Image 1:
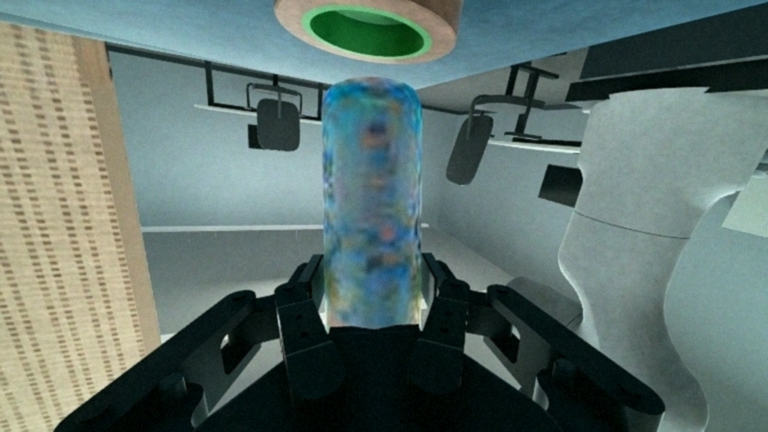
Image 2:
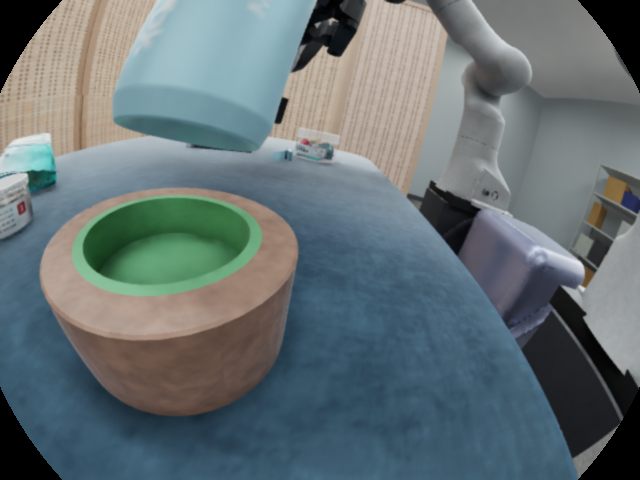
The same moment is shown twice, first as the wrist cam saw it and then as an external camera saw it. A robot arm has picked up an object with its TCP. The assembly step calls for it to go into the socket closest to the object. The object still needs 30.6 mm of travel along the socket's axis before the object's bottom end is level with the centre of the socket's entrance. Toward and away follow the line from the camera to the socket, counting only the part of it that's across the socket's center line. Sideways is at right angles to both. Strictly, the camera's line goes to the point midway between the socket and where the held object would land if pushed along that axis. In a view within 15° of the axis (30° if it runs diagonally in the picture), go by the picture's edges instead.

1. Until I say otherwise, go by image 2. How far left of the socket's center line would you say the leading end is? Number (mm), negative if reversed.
-6.9
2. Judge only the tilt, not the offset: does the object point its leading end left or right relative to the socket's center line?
left
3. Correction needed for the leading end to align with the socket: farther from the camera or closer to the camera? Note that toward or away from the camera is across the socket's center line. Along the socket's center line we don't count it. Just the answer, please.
closer
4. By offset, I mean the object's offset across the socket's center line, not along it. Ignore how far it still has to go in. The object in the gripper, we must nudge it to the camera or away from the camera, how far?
To the camera, 4.1 mm.
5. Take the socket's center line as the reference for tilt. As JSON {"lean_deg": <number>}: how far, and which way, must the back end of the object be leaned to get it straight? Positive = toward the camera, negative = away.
{"lean_deg": 12.2}
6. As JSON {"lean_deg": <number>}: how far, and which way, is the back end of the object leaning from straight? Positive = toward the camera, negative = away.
{"lean_deg": -12.2}
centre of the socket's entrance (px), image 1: [368, 38]
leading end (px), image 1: [372, 98]
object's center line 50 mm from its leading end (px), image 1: [372, 188]
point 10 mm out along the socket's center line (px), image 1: [366, 58]
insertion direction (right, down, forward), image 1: [0.12, -0.95, -0.30]
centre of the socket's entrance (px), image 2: [165, 227]
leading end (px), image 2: [185, 135]
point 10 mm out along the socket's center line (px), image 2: [163, 200]
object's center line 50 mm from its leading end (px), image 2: [233, 13]
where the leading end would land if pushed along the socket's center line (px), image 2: [183, 221]
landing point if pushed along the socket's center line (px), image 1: [378, 35]
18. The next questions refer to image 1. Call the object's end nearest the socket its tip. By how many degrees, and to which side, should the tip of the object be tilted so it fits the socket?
5.8° to the right
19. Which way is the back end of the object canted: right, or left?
It's canted right.
